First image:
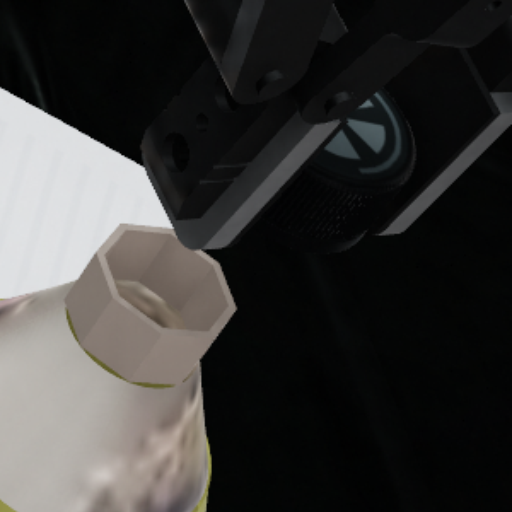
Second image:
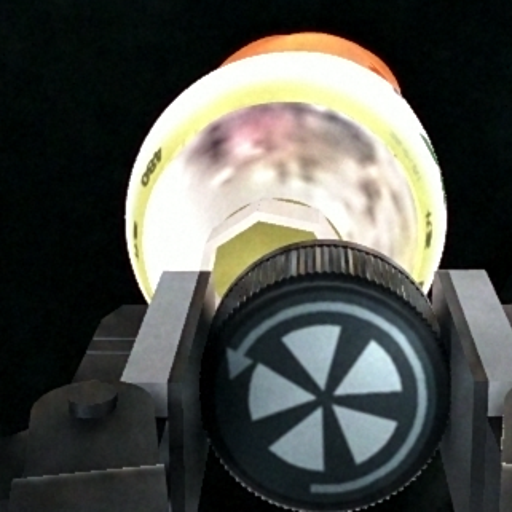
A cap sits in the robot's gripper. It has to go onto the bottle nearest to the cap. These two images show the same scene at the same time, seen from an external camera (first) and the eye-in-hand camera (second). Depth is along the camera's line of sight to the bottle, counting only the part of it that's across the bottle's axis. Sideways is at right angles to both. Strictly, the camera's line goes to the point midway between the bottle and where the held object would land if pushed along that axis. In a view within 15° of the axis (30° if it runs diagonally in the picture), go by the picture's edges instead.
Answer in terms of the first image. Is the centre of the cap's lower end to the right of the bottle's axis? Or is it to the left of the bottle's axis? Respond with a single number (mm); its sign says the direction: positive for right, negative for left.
6.1
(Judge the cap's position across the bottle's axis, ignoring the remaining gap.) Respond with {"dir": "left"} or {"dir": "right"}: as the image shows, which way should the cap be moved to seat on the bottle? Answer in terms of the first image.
{"dir": "left"}
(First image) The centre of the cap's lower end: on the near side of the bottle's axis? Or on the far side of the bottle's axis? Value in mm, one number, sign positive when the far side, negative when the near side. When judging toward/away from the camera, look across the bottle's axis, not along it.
6.0
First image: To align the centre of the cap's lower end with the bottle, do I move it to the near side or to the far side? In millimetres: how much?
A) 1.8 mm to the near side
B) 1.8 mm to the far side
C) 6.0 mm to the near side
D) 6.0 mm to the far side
C
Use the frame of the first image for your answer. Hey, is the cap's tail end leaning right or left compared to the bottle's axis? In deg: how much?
2 degrees right
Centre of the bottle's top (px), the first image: [166, 280]
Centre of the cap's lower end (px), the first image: [283, 177]
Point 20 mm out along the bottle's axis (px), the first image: [221, 200]
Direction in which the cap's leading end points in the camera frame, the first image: [-0.43, 0.61, 0.67]
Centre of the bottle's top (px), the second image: [272, 290]
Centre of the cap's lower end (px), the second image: [324, 351]
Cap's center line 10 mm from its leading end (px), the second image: [324, 379]
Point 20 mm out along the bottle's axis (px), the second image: [265, 327]
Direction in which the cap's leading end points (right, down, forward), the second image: [-0.01, -0.16, 0.99]
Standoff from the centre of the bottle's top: 26.3 mm
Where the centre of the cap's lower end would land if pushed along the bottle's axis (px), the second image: [325, 299]
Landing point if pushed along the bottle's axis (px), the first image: [210, 282]
